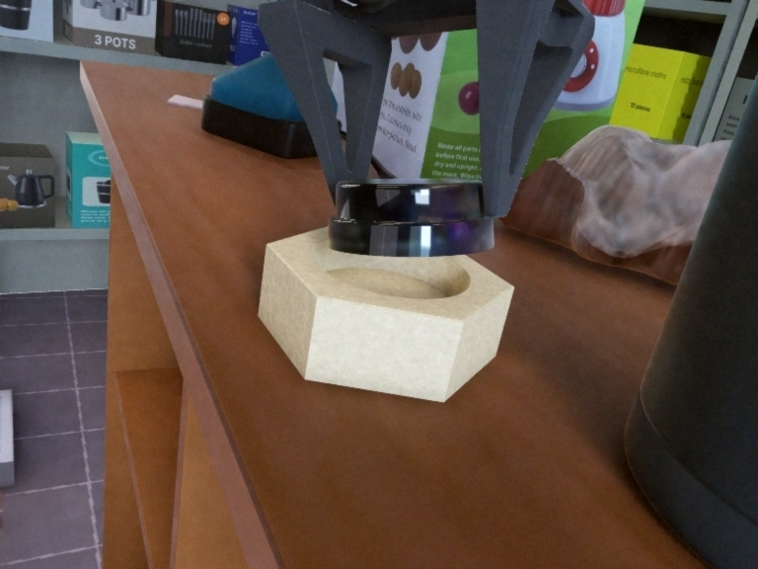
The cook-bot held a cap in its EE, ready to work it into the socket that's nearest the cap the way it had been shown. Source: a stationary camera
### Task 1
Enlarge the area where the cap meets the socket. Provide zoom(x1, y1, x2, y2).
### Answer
zoom(240, 120, 550, 430)
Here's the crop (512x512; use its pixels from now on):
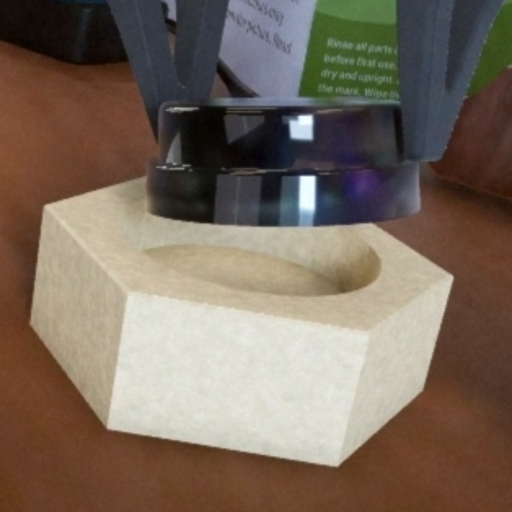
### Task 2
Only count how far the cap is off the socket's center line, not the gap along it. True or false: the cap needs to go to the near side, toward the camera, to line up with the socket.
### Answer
False
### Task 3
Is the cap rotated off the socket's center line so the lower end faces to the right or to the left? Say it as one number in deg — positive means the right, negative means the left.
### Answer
11
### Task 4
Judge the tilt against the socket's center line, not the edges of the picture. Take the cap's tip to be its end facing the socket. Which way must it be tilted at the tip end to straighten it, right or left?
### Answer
left
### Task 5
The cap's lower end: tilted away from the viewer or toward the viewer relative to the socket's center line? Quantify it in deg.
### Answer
toward, 10°
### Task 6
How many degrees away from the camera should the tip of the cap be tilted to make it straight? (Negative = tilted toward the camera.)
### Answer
10°
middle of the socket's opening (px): [250, 239]
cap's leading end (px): [281, 206]
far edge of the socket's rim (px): [260, 199]
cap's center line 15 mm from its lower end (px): [281, 140]
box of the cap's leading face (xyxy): [144, 190, 419, 227]
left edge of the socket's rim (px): [120, 213]
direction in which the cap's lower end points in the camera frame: [0.00, 0.98, 0.19]
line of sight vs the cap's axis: 82°
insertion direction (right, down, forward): [-0.17, 0.91, 0.37]
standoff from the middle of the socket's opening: 12.6 mm
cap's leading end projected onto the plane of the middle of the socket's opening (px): [271, 257]
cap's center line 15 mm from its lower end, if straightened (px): [294, 143]
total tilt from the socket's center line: 15°
